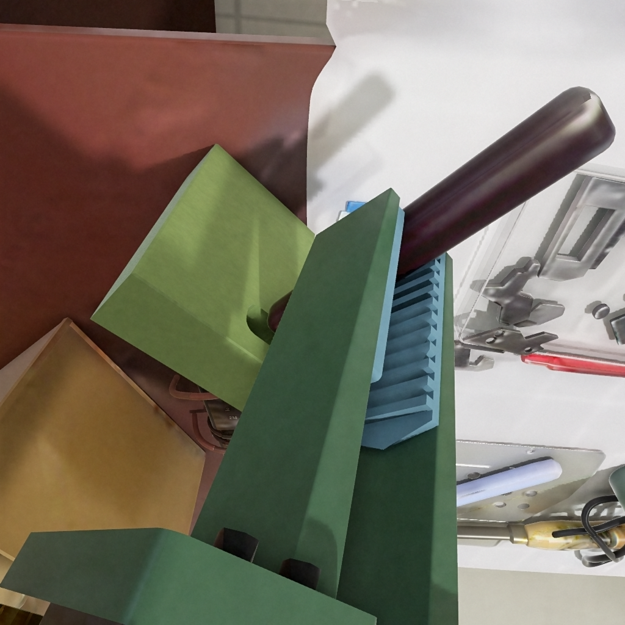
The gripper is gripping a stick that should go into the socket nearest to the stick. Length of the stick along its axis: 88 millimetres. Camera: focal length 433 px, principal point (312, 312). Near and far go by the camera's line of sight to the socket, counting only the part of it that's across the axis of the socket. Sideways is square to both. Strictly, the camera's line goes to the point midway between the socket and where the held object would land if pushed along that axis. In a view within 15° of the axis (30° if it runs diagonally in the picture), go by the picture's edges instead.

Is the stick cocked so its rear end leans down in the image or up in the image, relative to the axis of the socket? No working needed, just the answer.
down
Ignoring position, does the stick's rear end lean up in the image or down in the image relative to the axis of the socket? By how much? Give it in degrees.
2° down
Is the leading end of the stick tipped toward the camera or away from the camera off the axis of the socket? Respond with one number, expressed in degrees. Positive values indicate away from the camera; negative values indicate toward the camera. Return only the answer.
1
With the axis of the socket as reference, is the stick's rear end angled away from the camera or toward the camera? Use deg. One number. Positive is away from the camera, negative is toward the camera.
-1
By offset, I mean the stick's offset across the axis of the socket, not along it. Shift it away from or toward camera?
Toward
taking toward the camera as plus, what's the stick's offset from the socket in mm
-3.5 mm
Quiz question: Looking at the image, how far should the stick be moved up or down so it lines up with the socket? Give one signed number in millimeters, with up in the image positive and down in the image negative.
+2.7 mm
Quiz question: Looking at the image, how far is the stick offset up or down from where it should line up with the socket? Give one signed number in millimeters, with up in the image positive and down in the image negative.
-2.7 mm
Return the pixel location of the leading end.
(279, 329)
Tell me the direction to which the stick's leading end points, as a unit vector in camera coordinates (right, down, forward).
[-0.73, 0.49, 0.48]
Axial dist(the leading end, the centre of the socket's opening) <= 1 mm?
yes
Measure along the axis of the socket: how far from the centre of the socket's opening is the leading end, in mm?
0.6 mm
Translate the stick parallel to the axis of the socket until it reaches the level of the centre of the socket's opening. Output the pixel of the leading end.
(277, 330)
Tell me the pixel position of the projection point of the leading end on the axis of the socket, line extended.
(268, 326)
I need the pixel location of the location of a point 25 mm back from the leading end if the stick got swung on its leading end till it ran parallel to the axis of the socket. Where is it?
(344, 279)
